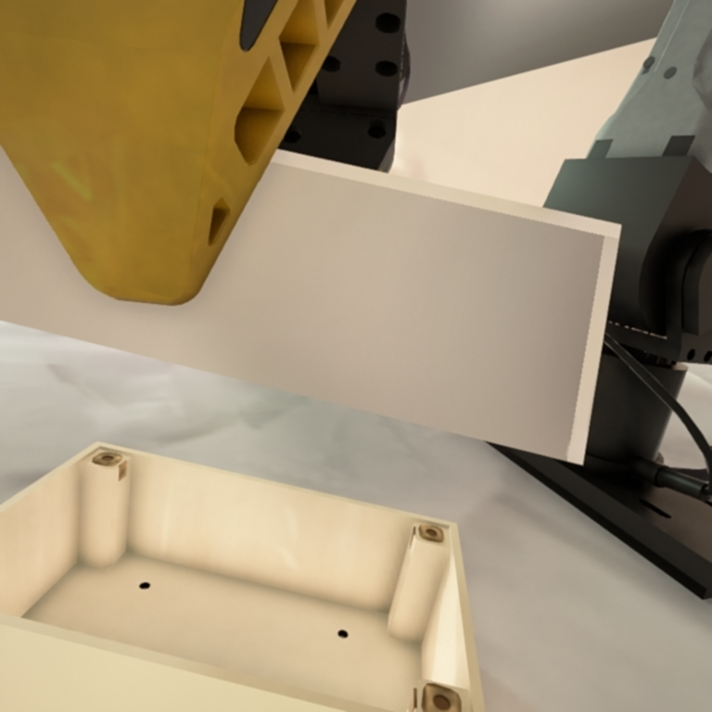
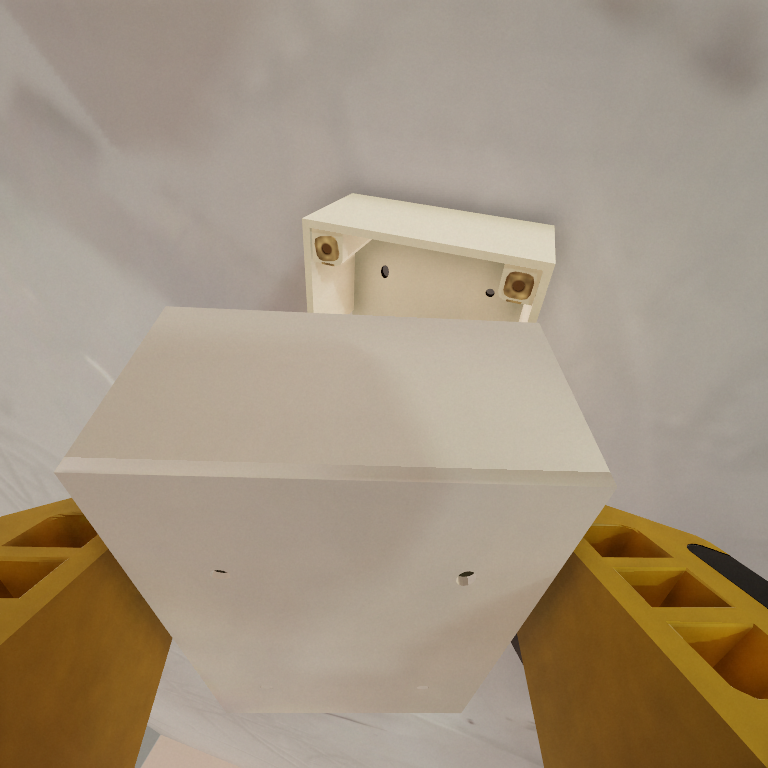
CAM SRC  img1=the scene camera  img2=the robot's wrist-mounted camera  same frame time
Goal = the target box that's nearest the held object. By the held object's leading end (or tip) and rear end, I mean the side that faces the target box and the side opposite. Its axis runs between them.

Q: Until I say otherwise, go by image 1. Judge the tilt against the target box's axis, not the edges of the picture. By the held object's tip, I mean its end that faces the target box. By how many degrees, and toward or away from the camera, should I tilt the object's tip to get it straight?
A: 19 degrees, away from the camera.
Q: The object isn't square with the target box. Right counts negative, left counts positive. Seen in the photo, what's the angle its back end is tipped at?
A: -6°
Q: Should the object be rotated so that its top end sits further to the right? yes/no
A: no
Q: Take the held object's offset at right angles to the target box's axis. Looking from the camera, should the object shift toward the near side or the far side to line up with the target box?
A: Far side
